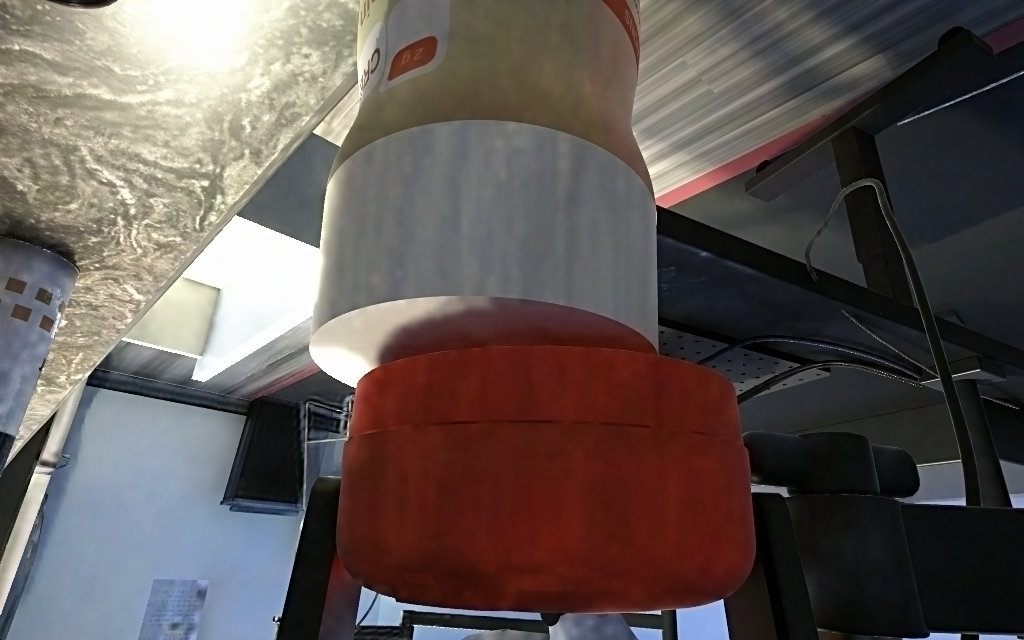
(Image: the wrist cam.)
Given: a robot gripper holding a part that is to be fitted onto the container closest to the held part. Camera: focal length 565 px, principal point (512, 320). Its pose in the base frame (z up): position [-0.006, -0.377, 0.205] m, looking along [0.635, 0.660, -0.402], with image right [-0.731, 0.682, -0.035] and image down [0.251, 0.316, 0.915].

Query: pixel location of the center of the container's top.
(485, 371)
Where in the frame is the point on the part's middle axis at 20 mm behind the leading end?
(542, 503)
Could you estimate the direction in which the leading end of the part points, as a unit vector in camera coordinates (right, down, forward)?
[0.02, -0.94, 0.34]
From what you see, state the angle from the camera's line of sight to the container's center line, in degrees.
71.6
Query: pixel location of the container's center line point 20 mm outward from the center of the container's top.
(479, 476)
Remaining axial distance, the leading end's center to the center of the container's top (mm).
3.7 mm
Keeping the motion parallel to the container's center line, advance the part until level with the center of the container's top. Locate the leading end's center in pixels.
(542, 380)
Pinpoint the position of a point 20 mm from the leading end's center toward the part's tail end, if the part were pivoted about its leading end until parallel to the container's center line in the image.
(541, 503)
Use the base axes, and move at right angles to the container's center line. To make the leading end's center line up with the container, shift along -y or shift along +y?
-y
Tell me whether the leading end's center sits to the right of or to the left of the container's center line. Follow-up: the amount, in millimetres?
11.4 mm right
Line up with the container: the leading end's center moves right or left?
left
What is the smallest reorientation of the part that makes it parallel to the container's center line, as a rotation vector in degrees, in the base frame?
[3, -2, 0]
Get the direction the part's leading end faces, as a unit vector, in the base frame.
[-0.04, -0.06, -1.00]
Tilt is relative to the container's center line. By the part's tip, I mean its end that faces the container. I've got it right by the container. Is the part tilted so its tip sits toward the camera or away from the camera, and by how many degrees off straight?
Tip toward the camera, 3.8°
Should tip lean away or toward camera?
away
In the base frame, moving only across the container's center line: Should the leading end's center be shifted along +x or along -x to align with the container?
+x
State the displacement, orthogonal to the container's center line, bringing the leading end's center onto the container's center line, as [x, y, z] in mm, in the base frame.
[4.9, -11.4, 0.0]
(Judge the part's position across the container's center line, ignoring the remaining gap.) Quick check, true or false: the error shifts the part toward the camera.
False
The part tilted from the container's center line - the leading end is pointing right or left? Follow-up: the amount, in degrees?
0.7 deg left
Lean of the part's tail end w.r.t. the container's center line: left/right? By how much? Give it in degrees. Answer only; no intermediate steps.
0.7 deg right
